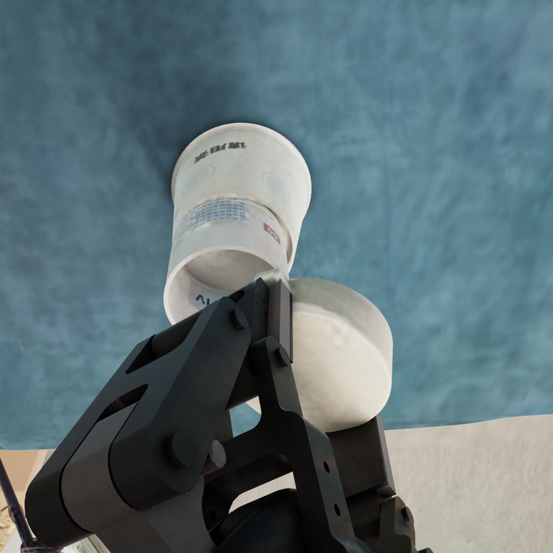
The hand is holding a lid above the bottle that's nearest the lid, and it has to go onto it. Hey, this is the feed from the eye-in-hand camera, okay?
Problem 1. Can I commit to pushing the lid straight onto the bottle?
No. Swing the lid's rear end 16° to the right and 5° toward the viewer, pivoting on its leading end. Shift the lid 30.5 mm to the left and 1.7 mm toward the viewer. Then guide it straight on.
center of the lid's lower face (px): (315, 338)
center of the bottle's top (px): (228, 301)
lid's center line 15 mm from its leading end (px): (307, 369)
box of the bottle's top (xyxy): [163, 244, 292, 352]
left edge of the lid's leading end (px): (241, 330)
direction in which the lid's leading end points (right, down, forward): [0.21, -0.60, 0.77]
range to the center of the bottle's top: 22.9 cm
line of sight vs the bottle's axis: 34°
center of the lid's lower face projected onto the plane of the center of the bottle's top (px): (308, 299)
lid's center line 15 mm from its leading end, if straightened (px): (320, 366)
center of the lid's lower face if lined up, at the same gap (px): (226, 341)
